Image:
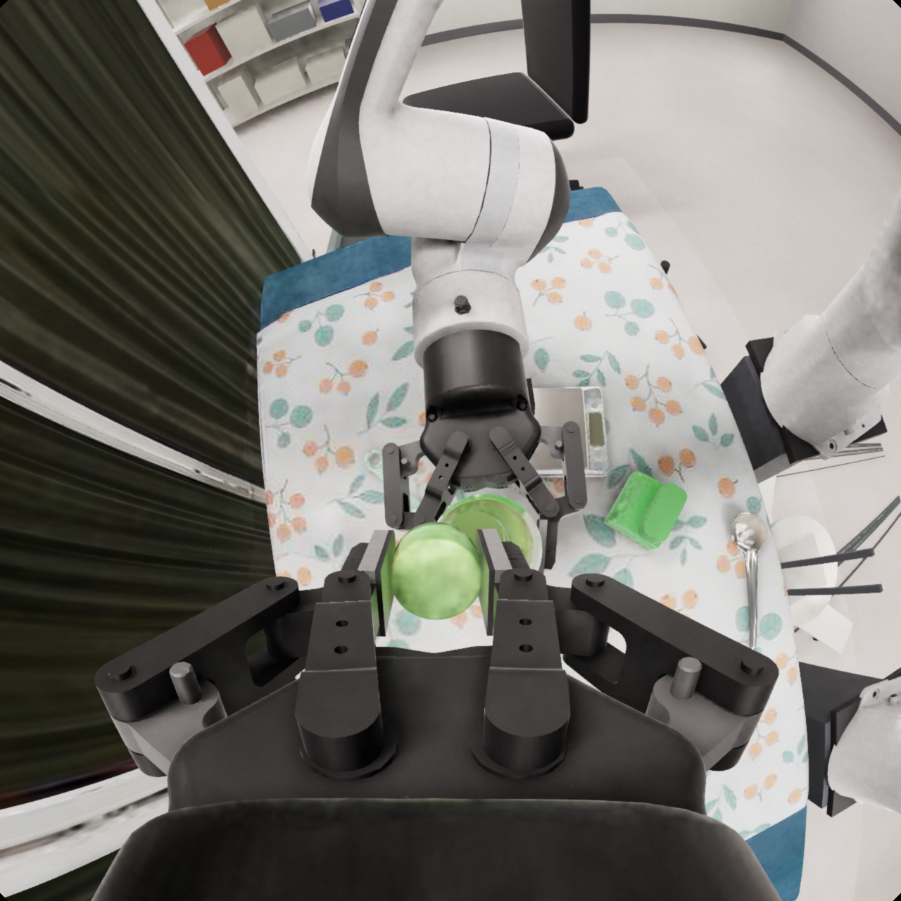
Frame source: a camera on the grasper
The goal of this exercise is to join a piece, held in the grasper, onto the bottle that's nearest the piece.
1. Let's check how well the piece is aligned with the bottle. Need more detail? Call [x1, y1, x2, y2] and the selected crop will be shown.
[380, 480, 570, 670]
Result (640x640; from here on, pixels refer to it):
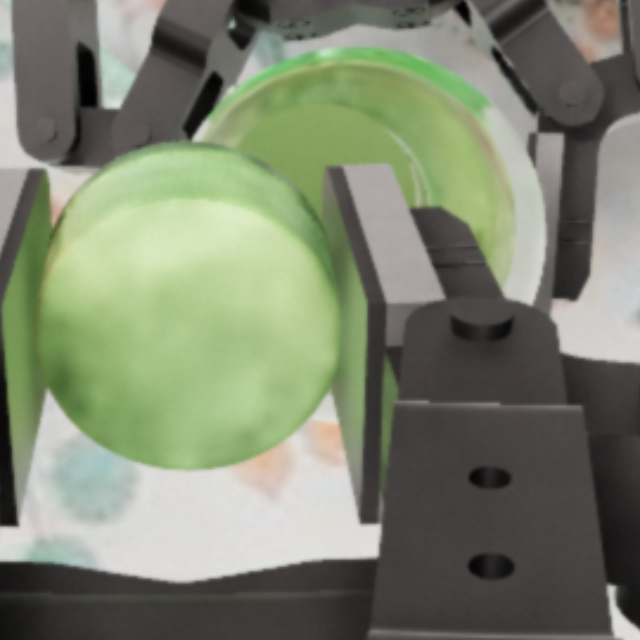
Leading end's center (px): [188, 276]
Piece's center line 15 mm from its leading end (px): [188, 334]
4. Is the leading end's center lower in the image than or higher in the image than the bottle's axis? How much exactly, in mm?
Lower, 11.0 mm
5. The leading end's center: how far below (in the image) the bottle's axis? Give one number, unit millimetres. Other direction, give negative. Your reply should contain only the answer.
11.0
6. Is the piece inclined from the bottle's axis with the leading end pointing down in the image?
No
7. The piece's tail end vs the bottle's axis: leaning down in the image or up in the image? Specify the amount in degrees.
Down, 24.6°
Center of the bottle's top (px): [316, 200]
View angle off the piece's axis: 22.0°
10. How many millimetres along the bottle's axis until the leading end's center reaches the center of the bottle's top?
Hard to tell when looking along the axis: about 18 to 38 mm. A look from the side would settle it.
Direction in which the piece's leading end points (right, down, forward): [-0.03, -0.13, 0.99]
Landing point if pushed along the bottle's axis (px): [238, 287]
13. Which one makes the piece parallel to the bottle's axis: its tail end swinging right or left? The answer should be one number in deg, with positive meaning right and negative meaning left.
-10.6
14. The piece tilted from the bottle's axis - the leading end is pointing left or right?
Left
